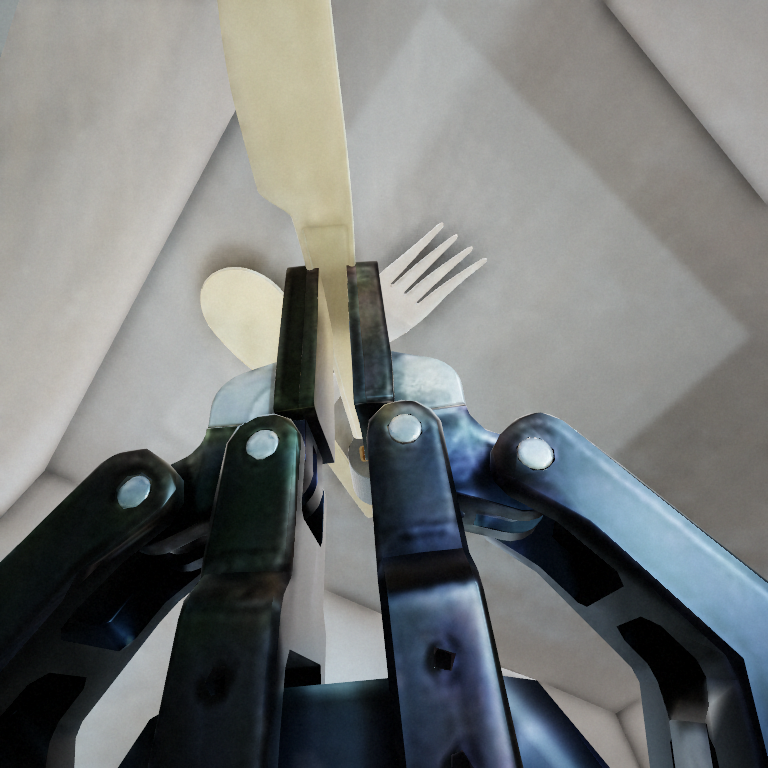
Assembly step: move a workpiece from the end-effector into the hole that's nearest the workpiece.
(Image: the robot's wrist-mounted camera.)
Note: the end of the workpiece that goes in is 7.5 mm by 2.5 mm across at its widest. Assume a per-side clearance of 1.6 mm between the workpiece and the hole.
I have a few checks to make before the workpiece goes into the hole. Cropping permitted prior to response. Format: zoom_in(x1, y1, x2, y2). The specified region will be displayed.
zoom_in(310, 390, 410, 490)
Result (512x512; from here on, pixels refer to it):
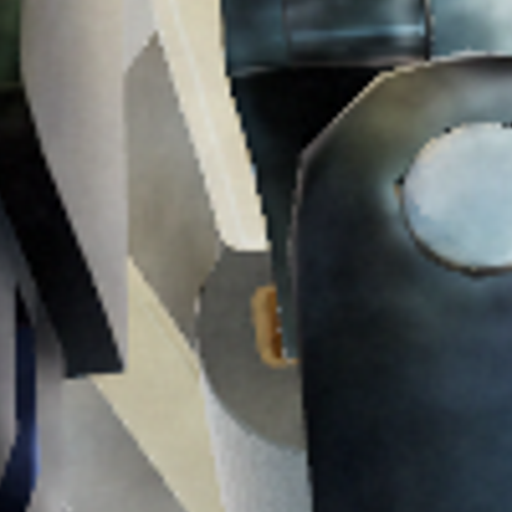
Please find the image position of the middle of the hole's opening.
(337, 321)
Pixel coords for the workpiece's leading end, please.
(272, 234)
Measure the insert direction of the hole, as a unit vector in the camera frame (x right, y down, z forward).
[0.01, 0.58, 0.81]
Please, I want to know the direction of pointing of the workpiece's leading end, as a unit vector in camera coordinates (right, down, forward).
[0.05, 0.57, 0.82]
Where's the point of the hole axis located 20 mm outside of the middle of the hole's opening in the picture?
(329, 180)
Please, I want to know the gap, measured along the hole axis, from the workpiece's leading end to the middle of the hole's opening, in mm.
14.4 mm
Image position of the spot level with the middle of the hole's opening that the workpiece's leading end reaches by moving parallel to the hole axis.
(283, 331)
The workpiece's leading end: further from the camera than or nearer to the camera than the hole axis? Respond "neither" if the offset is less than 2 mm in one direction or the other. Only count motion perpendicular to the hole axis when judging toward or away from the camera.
neither
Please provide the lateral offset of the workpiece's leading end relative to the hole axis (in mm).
4.1 mm
